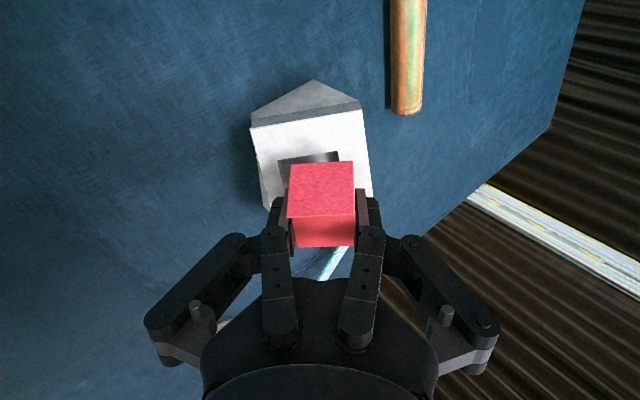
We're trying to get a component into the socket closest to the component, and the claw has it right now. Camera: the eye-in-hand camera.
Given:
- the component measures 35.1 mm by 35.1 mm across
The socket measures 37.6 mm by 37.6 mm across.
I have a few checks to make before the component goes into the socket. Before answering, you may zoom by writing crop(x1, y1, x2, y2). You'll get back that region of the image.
crop(250, 100, 400, 250)
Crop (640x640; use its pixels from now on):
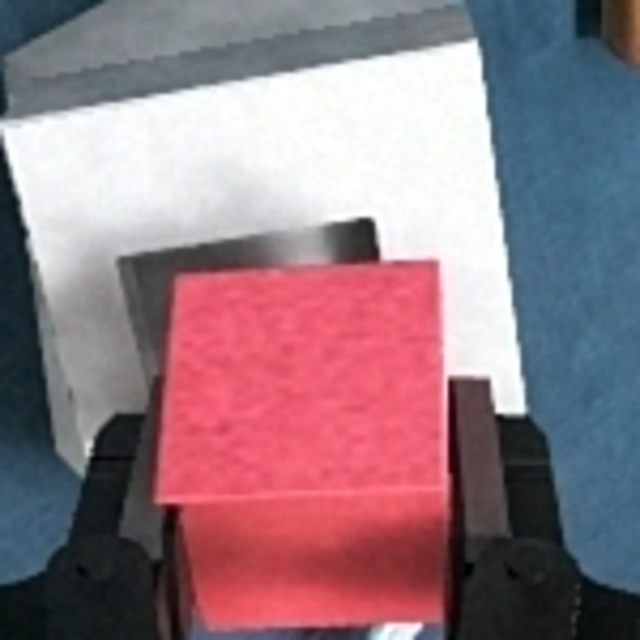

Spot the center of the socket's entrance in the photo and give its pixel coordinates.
(267, 356)

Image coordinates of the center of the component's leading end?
(321, 343)

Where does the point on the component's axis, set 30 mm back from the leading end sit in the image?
(316, 531)

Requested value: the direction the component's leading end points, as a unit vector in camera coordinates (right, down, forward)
[0.03, -0.84, 0.55]

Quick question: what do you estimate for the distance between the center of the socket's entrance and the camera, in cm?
23.5 cm

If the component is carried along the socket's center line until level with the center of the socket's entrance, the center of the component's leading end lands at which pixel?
(322, 315)

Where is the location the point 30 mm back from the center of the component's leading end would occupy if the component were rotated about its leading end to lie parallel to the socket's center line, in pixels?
(316, 437)

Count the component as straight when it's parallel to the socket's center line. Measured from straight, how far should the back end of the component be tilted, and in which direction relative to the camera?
31°, toward the camera

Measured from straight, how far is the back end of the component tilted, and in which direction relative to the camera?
31°, away from the camera

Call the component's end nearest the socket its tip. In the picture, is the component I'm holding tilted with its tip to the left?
Yes

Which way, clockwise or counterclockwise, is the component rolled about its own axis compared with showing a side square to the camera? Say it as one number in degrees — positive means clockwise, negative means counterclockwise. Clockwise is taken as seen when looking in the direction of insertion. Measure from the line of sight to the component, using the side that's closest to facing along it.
-8

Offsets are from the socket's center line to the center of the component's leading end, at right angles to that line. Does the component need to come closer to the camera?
No.

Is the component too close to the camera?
Yes.

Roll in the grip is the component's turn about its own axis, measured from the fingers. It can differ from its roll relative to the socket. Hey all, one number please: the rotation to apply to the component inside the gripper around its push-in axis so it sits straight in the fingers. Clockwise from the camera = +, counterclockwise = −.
6°

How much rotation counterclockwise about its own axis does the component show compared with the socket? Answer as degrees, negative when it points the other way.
-4

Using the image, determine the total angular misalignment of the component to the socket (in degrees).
31°
